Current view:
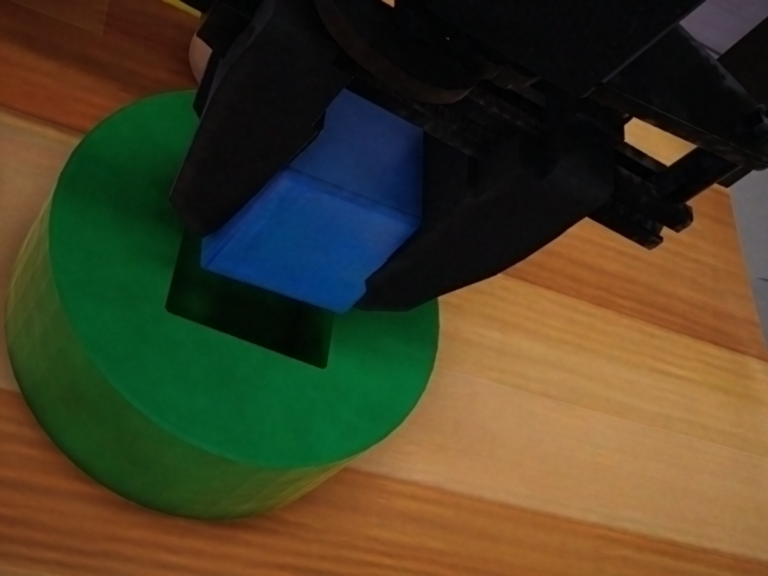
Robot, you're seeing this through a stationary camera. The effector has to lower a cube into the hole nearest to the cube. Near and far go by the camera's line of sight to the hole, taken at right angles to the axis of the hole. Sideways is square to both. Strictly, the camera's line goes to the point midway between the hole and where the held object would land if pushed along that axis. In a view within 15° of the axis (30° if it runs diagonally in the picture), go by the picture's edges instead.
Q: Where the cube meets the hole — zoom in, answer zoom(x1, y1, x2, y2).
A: zoom(50, 70, 430, 450)
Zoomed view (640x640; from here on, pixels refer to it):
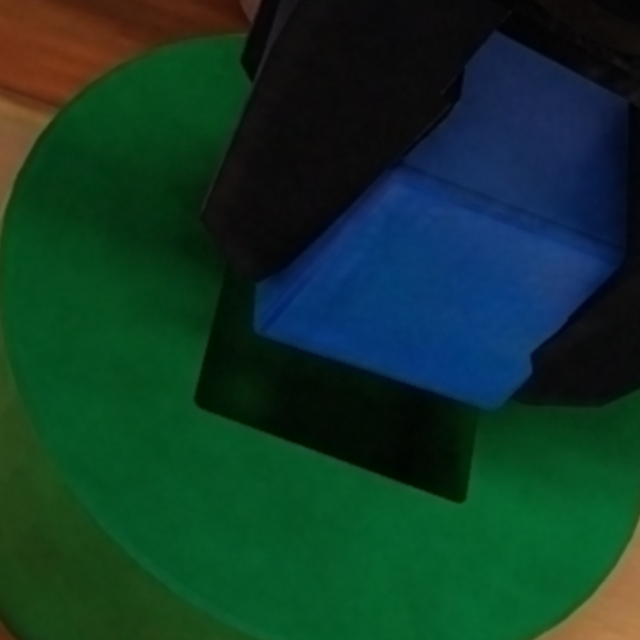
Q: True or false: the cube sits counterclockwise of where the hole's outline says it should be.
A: True.
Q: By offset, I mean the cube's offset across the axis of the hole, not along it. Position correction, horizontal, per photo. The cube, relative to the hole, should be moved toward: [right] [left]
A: Right
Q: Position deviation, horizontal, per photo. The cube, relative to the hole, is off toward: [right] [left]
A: Left
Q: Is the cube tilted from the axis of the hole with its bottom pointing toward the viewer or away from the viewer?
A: toward
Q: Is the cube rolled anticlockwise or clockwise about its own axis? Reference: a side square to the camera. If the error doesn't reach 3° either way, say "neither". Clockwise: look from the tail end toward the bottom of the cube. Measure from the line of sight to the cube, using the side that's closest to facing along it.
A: anticlockwise
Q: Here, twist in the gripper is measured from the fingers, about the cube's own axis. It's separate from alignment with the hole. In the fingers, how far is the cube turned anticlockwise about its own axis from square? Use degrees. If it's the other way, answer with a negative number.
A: 6
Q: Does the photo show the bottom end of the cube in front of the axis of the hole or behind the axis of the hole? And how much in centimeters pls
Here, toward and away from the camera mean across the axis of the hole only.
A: behind, 0.37 cm
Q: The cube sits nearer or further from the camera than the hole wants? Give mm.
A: Further, 3.7 mm.
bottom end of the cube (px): (376, 261)
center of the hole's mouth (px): (358, 327)
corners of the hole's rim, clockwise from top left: (254, 154), (500, 259), (465, 506), (192, 405)
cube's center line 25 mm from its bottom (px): (500, 124)
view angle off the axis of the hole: 39°
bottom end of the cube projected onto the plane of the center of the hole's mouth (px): (353, 288)
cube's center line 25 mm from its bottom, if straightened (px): (485, 136)
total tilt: 6°
